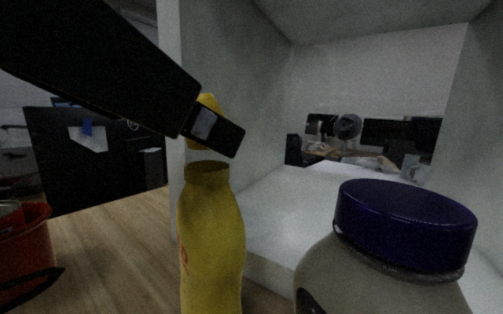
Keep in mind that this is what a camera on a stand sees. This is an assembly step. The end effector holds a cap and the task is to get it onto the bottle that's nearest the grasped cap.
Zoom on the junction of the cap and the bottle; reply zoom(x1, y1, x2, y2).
zoom(150, 50, 280, 180)
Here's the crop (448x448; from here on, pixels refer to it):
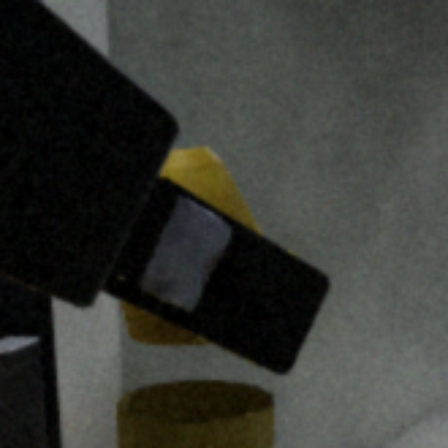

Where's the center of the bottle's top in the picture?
(198, 398)

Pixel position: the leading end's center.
(219, 318)

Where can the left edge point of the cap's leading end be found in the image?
(129, 331)

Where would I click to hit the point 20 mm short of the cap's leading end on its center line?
(203, 225)

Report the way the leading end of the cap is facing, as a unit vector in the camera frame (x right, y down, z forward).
[0.10, 0.94, 0.34]

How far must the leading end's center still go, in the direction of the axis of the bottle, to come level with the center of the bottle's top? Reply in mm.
16.0 mm

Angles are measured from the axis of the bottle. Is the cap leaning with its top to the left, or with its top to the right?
Top to the left

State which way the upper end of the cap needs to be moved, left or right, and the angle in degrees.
Right, 9 degrees

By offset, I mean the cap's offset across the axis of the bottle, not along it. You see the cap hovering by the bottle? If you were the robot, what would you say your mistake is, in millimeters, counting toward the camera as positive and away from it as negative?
-7.4 mm

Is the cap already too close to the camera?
No

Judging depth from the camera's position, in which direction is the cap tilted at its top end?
Toward the camera's position

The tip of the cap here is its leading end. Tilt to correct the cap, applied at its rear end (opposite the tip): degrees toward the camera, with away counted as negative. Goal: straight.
-5°

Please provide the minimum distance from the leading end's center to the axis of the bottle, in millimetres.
8.8 mm
